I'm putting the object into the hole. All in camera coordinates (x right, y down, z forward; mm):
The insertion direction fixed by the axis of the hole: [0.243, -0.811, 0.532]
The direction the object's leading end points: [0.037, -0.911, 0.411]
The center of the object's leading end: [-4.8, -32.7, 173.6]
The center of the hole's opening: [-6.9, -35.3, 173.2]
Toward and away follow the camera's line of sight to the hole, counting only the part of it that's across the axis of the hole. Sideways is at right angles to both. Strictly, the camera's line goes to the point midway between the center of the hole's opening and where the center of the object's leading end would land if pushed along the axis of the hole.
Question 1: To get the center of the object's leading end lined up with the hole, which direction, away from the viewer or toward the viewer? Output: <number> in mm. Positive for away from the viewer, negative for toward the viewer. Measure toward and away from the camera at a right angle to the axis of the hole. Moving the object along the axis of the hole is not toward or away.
-1
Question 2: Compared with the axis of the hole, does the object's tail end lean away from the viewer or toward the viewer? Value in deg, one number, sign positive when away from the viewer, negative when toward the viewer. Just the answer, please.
6
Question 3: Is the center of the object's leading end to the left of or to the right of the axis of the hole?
right
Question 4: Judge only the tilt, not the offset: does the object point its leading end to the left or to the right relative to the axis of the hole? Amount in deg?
left, 14°
